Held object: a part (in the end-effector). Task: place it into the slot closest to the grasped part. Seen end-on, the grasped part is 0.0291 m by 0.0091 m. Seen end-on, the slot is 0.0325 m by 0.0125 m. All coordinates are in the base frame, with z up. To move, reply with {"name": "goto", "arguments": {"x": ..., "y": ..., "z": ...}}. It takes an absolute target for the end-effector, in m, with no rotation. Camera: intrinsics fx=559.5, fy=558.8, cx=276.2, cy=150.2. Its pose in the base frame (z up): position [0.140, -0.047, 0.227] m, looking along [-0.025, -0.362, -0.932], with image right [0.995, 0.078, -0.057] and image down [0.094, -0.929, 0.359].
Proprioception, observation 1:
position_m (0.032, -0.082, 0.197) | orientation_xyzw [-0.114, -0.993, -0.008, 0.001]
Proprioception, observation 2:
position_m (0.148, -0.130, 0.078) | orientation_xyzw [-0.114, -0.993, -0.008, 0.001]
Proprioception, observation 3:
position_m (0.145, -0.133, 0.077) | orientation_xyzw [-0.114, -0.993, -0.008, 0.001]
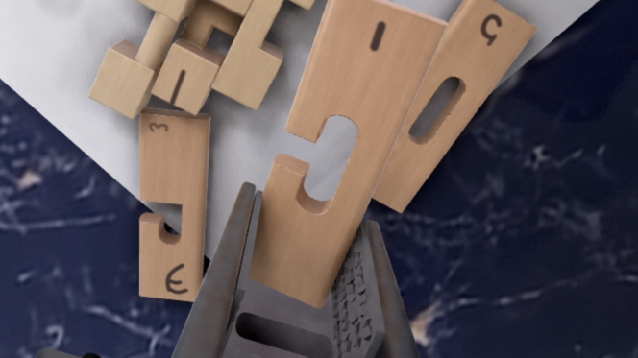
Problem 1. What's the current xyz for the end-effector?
(0.145, -0.133, 0.077)
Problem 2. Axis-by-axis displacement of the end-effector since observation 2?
(-0.003, -0.003, -0.001)
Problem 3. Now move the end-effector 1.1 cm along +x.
{"name": "goto", "arguments": {"x": 0.156, "y": -0.133, "z": 0.077}}
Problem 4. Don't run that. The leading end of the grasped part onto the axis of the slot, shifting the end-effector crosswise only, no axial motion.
{"name": "goto", "arguments": {"x": 0.151, "y": -0.134, "z": 0.080}}
